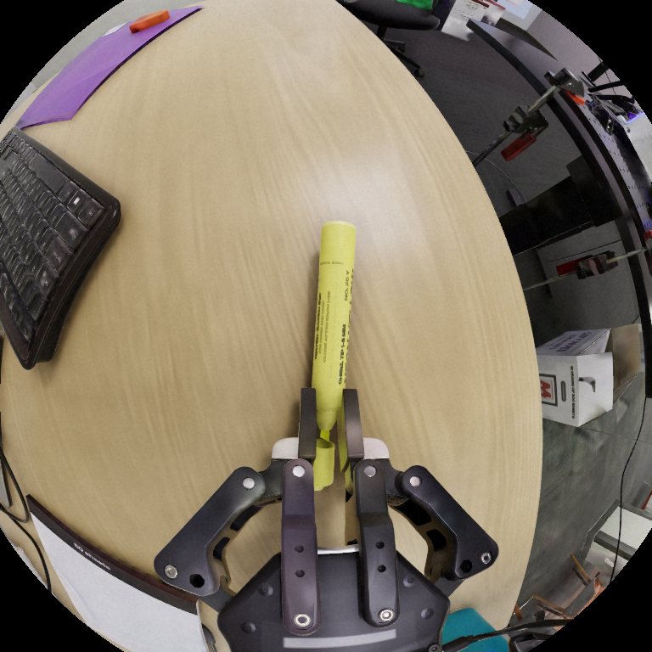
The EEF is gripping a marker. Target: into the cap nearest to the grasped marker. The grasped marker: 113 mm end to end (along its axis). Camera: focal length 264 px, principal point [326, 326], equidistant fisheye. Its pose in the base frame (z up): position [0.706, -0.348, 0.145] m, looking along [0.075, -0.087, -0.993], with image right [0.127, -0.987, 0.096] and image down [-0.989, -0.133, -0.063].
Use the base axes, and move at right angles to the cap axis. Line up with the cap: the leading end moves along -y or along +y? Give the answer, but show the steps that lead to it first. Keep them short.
Move right ≈ -2.4 mm, along [0.00, -0.99, 0.14]
Move farther from the camera ≈ 0.1 mm, along [0.00, -0.14, -0.99]
y: -2.4 × -0.99 + 0.1 × -0.14 = 2.4 mm
Final answer: +y
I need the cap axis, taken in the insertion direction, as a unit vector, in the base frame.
[-1.00, 0.00, 0.00]
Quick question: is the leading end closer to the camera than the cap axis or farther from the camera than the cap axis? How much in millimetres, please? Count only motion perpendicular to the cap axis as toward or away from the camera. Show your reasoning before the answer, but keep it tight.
Leading end at [326, 440], cap at [321, 443]
Gap along the axis ≈ 2.2 mm
Pushed straight in, it lands at [325, 444]
Its miss has a component of 0.1 px closer to the camera
Scale that way ≈ 0.65 px/mm
Offset = 0.1 / 0.65 = 0.2 mm
Final answer: 0.2 mm closer
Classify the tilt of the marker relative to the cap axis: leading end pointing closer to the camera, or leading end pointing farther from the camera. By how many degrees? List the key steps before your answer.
If it were straight, the marker would be seen about 70° from end-on
It's seen about 64° from end-on
Its back end leans 70 - 64 = 6° closer to the camera, so its leading end points farther from the camera
Final answer: 6° farther
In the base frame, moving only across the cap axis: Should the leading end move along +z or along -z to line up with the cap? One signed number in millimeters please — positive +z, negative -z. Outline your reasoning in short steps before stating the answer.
Move right ≈ -2.4 mm, along [0.00, -0.99, 0.14]
Move farther from the camera ≈ 0.1 mm, along [0.00, -0.14, -0.99]
z: -2.4 × 0.14 + 0.1 × -0.99 = -0.4 mm
Final answer: -0.4
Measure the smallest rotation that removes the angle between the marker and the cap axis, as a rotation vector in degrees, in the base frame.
[0, 5, -4]
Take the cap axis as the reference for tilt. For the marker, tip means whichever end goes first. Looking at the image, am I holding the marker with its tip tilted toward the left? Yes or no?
No
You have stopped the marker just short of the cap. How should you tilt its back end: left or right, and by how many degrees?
Right, 3°
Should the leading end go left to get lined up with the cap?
Yes
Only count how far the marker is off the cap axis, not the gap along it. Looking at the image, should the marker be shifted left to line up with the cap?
Yes
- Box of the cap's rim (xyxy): [309, 439, 333, 448]
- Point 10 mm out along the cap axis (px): [323, 426]
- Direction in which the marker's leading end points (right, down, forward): [-0.07, 1.00, 0.02]
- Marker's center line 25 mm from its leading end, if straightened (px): [332, 396]
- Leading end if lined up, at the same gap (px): [321, 440]
